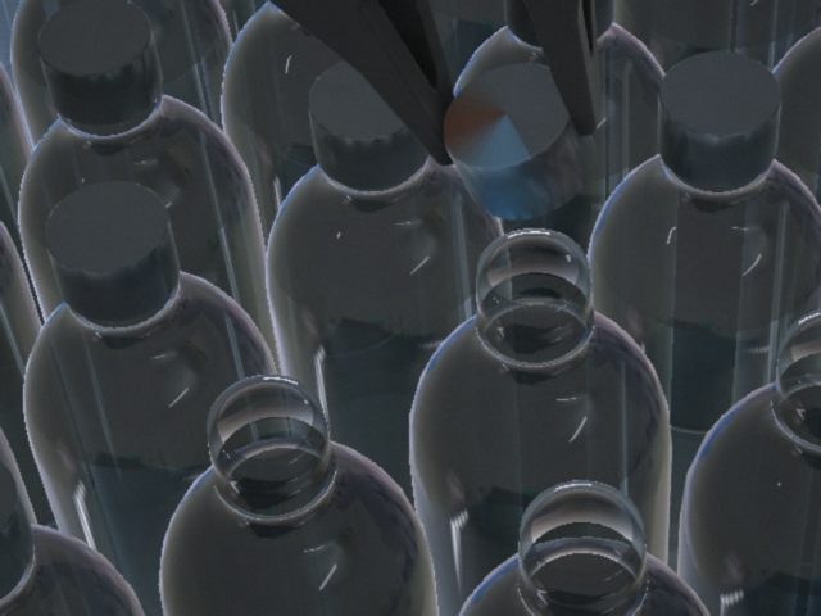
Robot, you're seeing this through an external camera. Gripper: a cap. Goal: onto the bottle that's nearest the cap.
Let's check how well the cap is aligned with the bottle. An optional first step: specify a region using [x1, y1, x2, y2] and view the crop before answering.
[310, 40, 680, 410]
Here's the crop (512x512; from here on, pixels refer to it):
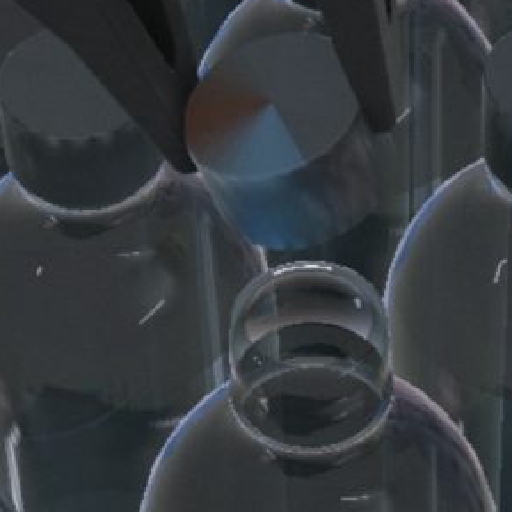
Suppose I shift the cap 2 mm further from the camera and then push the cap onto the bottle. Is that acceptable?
Not yet. That move goes the wrong way. Swing the cap's top 16 degrees to the right and 3 degrees further from the camera, pivoting on its bottom. Move the cap 2 mm nearer to the camera. Then push it straight on.
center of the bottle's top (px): (308, 318)
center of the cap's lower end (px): (305, 175)
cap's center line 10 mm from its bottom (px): (286, 132)
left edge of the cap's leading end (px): (217, 195)
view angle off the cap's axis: 43 degrees
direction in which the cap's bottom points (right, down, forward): [0.33, 0.57, 0.75]
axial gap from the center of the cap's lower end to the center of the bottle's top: 30 mm
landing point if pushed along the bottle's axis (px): (310, 306)
